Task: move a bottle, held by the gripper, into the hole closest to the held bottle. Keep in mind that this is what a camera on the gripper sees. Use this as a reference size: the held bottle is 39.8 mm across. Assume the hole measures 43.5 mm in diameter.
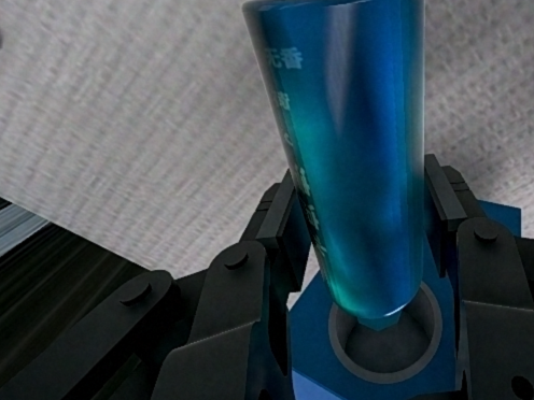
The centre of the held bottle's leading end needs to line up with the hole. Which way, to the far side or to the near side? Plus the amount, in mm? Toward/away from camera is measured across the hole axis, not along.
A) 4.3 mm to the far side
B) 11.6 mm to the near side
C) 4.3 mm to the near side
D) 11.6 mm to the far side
C
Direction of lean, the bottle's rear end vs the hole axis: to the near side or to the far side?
near side
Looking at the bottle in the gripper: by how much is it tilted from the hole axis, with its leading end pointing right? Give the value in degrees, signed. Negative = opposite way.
1
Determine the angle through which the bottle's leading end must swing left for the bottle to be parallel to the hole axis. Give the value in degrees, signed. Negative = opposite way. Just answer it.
1
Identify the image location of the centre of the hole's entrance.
(384, 315)
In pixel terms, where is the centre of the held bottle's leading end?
(378, 303)
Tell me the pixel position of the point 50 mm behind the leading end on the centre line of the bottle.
(367, 224)
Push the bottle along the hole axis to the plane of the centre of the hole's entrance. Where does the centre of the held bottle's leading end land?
(378, 306)
